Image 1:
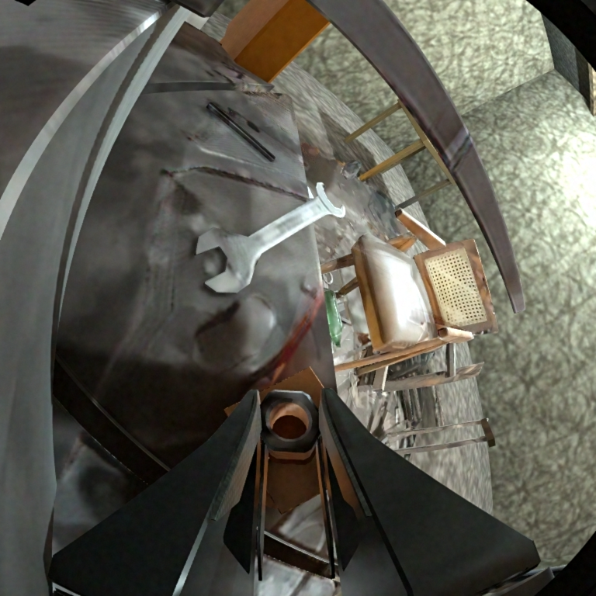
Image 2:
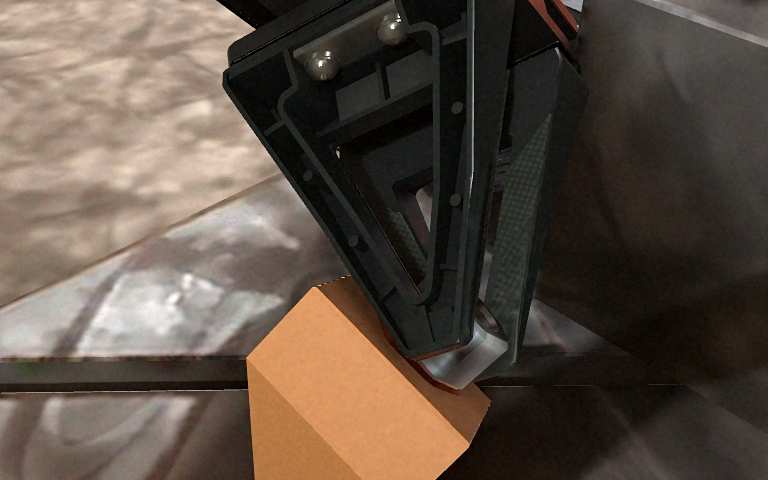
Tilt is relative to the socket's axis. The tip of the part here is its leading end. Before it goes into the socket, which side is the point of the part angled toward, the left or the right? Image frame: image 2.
It's angled toward the left.
